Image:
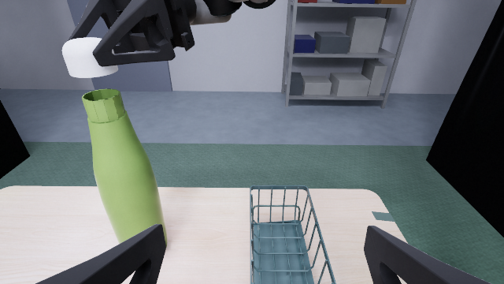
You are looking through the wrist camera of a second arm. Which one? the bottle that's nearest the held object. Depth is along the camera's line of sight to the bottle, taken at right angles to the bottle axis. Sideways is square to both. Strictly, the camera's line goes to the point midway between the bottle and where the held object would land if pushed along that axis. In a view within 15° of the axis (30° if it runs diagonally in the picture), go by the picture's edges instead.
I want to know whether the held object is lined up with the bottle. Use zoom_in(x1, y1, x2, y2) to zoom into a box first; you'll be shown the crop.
zoom_in(30, 10, 150, 130)
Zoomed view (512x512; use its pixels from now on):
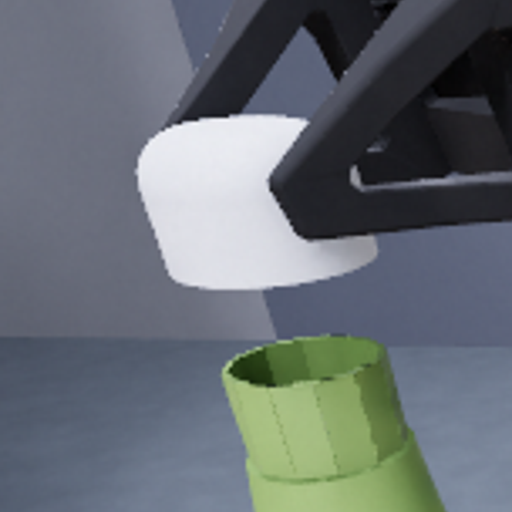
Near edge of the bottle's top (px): (312,383)
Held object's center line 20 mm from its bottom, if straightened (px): (251,173)
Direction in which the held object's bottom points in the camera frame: [-0.01, 0.86, 0.51]
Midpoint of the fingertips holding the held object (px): (222,199)
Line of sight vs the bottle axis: 72 deg
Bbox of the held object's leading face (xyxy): [171, 238, 378, 289]
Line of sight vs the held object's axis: 76 deg
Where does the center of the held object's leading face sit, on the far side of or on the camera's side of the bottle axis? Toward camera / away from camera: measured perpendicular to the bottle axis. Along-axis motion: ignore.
Camera's side
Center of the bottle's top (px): (305,359)
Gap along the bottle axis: 0.0271 m
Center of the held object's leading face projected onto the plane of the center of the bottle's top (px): (310,370)
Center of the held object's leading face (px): (277,261)
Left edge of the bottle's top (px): (220,373)
